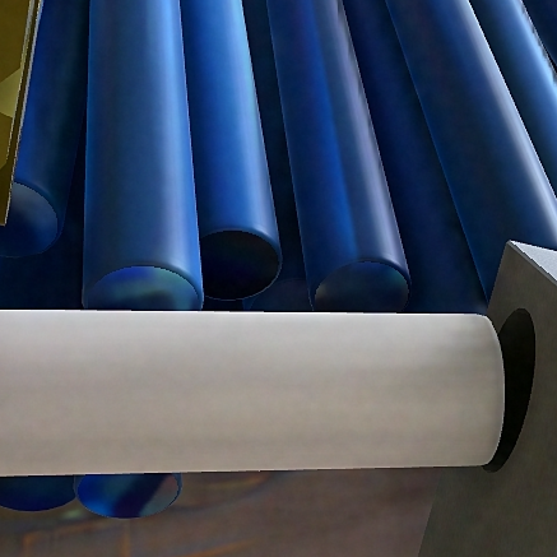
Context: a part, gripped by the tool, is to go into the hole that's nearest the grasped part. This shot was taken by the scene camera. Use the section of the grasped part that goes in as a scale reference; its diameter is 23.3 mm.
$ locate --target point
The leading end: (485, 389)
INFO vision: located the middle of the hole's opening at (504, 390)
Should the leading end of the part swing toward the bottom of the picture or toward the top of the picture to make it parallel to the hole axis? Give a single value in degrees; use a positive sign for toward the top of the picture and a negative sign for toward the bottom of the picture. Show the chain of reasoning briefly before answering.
Leading end at (485, 389)
50 mm back along its center line: (152, 391)
If it were straight, that would be at (158, 324)
The difference has a component of 67.5 px toward the bottom of the picture
At about 6.9 px/mm, that's 67.5 / 6.9 = 9.8 mm
Its rear end leans asin(9.8 / 50) = 11° that way, so its leading end points toward the top of the picture
=> -11
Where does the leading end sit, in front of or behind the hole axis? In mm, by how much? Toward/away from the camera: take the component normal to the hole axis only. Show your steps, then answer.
Leading end at (485, 389), hole at (504, 390)
Gap along the axis ≈ 2.9 mm
Pushed straight in, it lands at (502, 393)
Its miss has a component of 0.6 px away from the viewer
Scale that way ≈ 1.89 px/mm
Offset = 0.6 / 1.89 = 0.3 mm
=> behind, 0.3 mm
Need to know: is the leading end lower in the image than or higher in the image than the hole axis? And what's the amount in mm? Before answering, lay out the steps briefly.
Leading end at (485, 389), hole at (504, 390)
Gap along the axis ≈ 2.9 mm
Pushed straight in, it lands at (502, 393)
Its miss has a component of 3.3 px toward the bottom of the picture
Scale that way ≈ 6.43 px/mm
Offset = 3.3 / 6.43 = 0.5 mm
=> lower, 0.5 mm
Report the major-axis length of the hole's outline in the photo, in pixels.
168 px
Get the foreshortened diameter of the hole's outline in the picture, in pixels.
50 px
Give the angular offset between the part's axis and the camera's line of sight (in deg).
74 degrees
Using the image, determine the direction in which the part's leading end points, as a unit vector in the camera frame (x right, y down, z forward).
[0.98, 0.00, 0.20]
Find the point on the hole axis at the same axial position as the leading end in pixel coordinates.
(486, 386)
